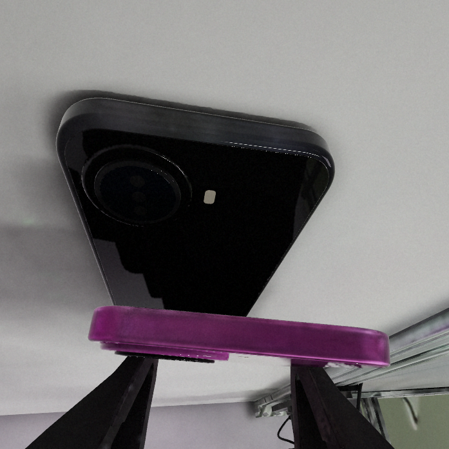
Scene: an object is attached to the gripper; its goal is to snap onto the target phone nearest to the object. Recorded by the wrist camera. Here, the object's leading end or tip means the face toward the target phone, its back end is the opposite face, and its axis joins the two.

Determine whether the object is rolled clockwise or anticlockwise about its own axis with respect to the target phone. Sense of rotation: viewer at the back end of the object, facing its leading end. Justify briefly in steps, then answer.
Across its leading end, its midline runs from [151, 335] to [305, 349]
Matched to the target phone, that would run from [149, 334] to [301, 349]
So it's rolled about 8° anticlockwise
=> anticlockwise

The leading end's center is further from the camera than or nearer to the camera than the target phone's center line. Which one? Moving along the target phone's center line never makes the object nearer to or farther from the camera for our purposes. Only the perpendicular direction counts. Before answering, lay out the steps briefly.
Leading end at [228, 342], target phone at [189, 288]
Gap along the axis ≈ 22.1 mm
Pushed straight on, it lands at [225, 299]
Its miss has a component of 12.2 px further from the camera
Scale that way ≈ 0.96 px/mm
Offset = 12.2 / 0.96 = 12.7 mm
=> further

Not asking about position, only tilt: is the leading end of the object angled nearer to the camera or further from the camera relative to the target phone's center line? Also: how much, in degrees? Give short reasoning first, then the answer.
If it were straight, the object would be seen about 73° from end-on
It's seen about 85° from end-on
Its back end leans 85 - 73 = 12° further from the camera, so its leading end points nearer to the camera
=> 12° nearer

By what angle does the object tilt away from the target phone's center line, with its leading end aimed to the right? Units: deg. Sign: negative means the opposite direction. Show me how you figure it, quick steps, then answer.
Leading end at [228, 342]
10 mm back along its center line: [226, 365]
If it were straight, that would be at [230, 364]
The difference has a component of 3.3 px to the left
At about 2.24 px/mm, that's 3.3 / 2.24 = 1.5 mm
Its back end leans asin(1.5 / 10) = 9° that way, so its leading end points to the right
=> 9

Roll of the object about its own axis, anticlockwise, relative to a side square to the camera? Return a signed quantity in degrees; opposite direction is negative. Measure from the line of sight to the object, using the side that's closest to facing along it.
-3

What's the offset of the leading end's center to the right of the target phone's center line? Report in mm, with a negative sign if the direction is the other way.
16.6

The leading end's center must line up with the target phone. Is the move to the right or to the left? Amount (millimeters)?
16.6 mm left
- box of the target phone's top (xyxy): [36, 110, 355, 340]
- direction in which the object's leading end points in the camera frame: [0.08, -0.96, 0.26]
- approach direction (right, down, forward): [-0.07, -0.88, 0.46]
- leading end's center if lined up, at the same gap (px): [189, 335]
